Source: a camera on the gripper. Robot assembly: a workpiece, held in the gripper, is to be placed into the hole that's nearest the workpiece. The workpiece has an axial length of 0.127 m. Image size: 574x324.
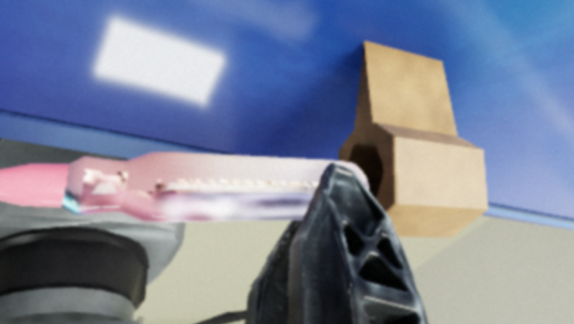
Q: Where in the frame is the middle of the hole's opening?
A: (363, 173)
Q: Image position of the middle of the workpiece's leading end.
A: (357, 190)
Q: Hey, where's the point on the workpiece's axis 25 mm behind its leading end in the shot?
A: (288, 188)
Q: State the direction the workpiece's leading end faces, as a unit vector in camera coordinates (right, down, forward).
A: [0.82, 0.15, 0.56]
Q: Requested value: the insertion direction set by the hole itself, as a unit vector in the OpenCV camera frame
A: [0.88, 0.17, 0.44]
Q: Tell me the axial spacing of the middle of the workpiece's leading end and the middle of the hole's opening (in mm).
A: 2
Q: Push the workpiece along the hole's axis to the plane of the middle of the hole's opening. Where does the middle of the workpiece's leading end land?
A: (361, 190)
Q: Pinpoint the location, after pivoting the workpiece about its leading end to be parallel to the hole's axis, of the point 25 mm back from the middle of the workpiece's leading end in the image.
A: (283, 184)
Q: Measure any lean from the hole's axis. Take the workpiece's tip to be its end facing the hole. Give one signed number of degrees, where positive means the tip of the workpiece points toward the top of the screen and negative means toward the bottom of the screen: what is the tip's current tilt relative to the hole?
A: 2
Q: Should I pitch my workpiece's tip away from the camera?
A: No.
